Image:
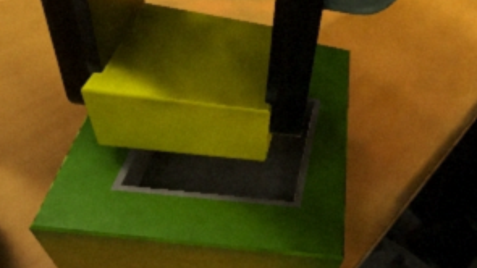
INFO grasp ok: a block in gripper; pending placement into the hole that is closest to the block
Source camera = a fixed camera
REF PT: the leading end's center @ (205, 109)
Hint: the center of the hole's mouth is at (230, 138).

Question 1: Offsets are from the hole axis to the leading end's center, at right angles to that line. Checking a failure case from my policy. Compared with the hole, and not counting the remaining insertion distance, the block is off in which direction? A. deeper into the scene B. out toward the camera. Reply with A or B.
A
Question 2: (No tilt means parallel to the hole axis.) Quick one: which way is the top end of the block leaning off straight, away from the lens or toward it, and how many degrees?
Away from the lens, 4.6°
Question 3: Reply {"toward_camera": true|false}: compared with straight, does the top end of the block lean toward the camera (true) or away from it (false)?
{"toward_camera": false}
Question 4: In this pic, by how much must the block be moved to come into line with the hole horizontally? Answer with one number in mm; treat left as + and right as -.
-5 mm
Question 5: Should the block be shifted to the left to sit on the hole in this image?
No
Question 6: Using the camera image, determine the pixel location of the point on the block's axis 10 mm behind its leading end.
(203, 72)
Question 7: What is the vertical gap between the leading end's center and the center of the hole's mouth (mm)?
4 mm
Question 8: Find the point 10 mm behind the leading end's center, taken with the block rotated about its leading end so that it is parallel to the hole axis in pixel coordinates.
(204, 75)
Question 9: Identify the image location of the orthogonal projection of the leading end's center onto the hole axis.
(231, 125)
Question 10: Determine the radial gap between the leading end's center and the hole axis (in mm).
6 mm
